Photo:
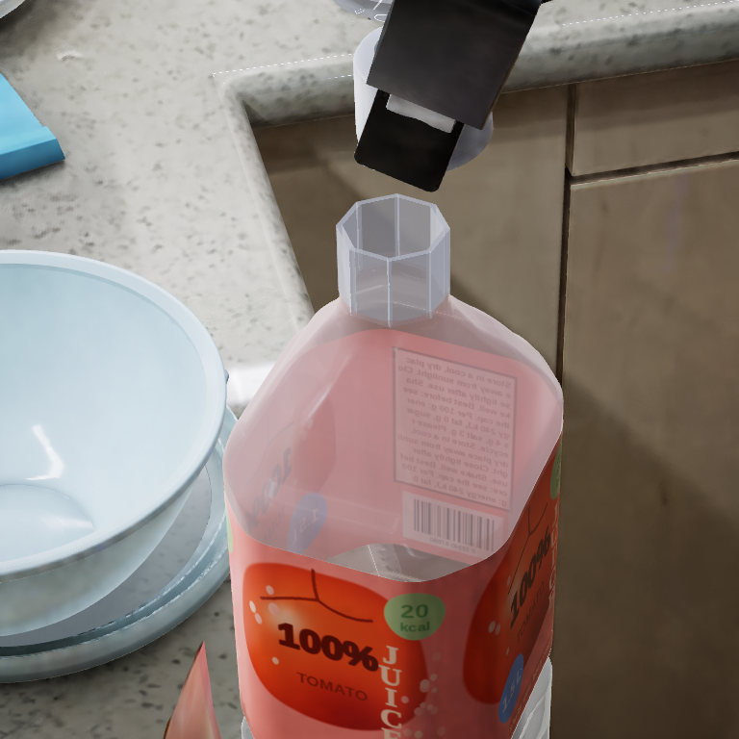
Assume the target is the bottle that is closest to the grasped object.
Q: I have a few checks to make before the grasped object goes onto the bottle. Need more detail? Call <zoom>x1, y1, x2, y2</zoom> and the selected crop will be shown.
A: <zoom>310, 50, 590, 330</zoom>
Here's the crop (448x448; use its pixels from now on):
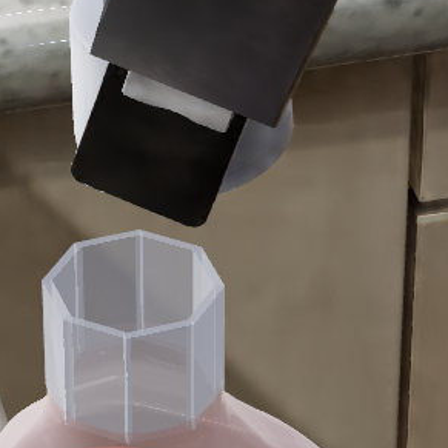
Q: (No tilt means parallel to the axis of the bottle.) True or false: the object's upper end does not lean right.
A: true
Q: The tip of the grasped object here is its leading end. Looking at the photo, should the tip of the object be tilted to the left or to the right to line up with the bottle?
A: To the left.
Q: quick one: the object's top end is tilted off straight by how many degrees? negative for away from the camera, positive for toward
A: +5°
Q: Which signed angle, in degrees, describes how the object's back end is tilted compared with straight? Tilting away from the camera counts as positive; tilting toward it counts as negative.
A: -5°
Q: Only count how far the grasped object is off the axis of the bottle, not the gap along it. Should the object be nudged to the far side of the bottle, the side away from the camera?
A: No
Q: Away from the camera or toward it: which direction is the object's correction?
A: Toward the camera.
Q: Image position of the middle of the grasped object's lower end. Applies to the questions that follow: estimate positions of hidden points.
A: (184, 130)
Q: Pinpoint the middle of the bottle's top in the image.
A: (133, 282)
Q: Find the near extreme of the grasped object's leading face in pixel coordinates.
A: (186, 201)
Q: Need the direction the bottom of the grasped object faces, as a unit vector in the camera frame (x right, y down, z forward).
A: [0.11, 0.71, 0.70]
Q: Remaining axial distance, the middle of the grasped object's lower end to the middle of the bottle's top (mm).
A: 19 mm
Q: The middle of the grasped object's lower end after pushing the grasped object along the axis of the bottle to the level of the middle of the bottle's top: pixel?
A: (184, 236)
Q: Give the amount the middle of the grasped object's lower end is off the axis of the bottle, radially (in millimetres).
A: 14 mm
